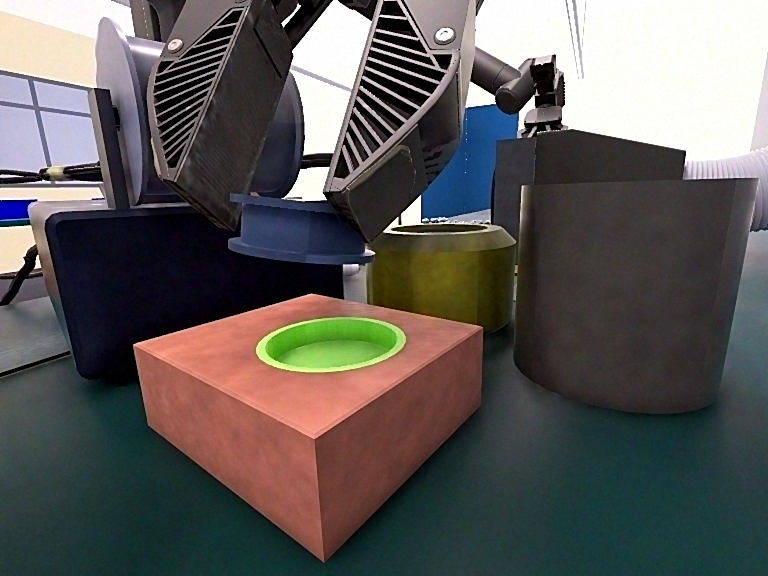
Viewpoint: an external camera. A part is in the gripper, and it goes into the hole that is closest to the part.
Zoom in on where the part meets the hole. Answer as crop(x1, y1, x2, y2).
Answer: crop(110, 90, 460, 440)
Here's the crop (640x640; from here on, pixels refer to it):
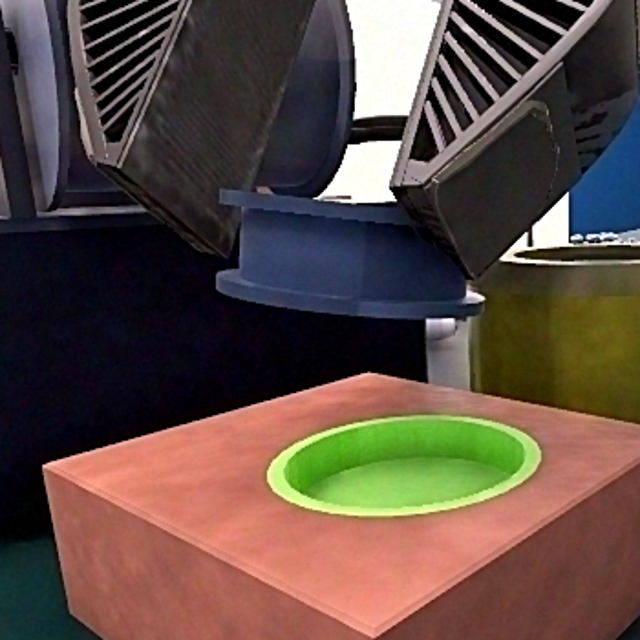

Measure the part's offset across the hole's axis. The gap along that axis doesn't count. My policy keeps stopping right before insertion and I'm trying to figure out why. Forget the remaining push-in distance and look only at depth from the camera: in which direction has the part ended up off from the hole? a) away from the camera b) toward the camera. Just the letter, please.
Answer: b

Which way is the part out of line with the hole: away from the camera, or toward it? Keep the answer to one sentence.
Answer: It is out of line toward the camera.

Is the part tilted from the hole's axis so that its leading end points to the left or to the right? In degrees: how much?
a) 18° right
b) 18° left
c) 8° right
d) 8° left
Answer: d

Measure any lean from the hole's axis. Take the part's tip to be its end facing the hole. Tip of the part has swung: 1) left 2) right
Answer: 1
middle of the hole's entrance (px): [407, 456]
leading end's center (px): [355, 297]
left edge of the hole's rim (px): [284, 467]
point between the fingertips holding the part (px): [327, 248]
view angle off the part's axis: 83°
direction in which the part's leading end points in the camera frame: [-0.11, 0.98, 0.19]
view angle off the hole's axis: 69°
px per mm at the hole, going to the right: 5.5
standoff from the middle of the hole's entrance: 31 mm
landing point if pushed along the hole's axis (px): [369, 482]
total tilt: 9°
